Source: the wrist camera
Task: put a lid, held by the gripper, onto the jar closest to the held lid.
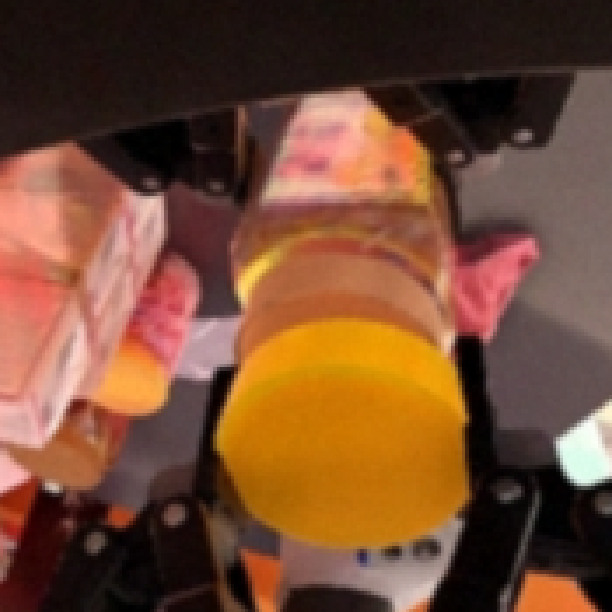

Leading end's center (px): (350, 423)
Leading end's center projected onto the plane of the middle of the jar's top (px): (356, 367)
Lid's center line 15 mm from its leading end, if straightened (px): (345, 478)
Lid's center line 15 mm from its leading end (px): (345, 469)
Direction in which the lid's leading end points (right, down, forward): [0.06, -0.57, 0.82]
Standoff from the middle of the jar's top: 17.4 mm
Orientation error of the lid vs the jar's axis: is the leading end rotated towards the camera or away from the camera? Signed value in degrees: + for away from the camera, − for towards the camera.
13
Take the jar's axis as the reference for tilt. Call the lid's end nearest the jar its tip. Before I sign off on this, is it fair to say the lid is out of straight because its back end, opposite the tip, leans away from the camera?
No
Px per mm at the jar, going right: 3.9
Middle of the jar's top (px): (337, 367)
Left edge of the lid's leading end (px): (229, 408)
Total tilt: 13°
